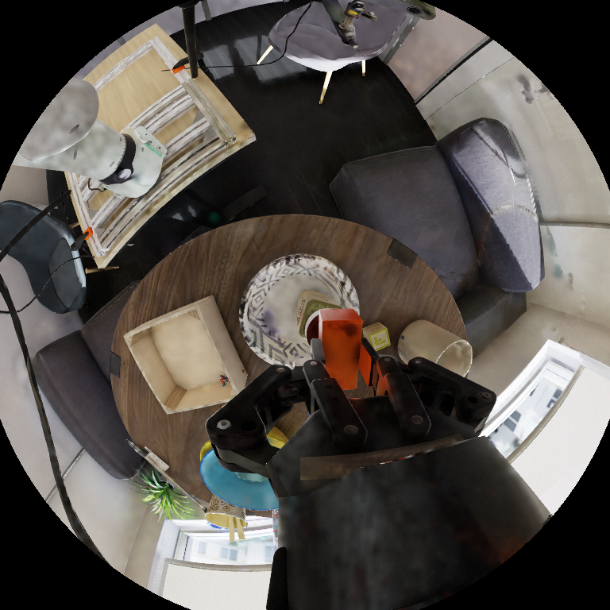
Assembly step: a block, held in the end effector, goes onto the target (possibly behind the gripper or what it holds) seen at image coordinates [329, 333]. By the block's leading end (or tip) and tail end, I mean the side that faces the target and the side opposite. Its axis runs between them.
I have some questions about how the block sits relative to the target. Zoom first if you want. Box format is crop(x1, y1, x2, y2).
crop(270, 280, 380, 390)
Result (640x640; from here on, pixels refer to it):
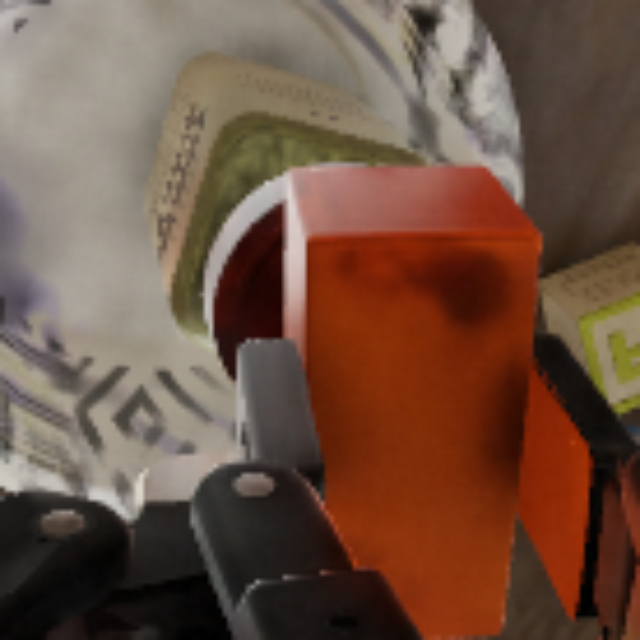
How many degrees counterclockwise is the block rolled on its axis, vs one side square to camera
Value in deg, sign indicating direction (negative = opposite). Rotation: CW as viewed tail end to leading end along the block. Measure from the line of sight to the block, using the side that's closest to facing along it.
-19
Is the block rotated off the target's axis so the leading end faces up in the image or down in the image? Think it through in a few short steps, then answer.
Leading end at (381, 359)
20 mm back along its center line: (403, 423)
If it were straight, that would be at (416, 416)
The difference has a component of 7.2 px down in the image
At about 6.91 px/mm, that's 7.2 / 6.91 = 1.0 mm
Its tail end leans asin(1.0 / 20) = 3° that way, so its leading end points up in the image
Final answer: up
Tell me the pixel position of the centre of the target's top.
(347, 311)
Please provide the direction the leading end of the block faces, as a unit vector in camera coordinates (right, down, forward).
[-0.02, -0.27, 0.96]
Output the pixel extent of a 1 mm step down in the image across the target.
5.9
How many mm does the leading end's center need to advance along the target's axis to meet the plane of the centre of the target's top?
20.7 mm
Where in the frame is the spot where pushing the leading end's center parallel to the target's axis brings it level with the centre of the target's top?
(351, 311)
